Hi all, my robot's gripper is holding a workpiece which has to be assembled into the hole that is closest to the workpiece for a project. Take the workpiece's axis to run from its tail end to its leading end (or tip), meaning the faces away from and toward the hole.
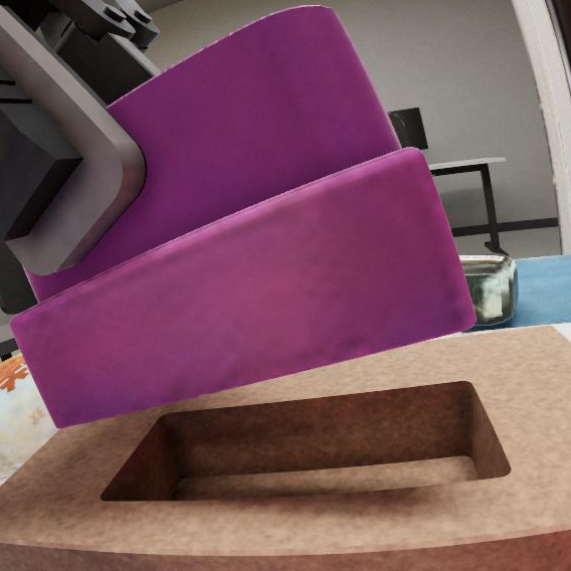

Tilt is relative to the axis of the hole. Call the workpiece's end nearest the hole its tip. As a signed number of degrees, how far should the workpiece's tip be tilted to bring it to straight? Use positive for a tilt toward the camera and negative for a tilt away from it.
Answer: -6°
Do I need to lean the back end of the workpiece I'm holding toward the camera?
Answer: Yes.
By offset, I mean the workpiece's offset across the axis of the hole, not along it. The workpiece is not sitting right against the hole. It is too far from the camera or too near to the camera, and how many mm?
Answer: Too near to the camera, by 2.6 mm.
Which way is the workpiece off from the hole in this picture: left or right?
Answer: left
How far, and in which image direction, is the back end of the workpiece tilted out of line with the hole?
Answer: 9° to the left
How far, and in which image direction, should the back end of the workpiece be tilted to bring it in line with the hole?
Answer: 9° to the right
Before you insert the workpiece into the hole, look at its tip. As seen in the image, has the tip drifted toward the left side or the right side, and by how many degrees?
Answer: The right side, 9 degrees
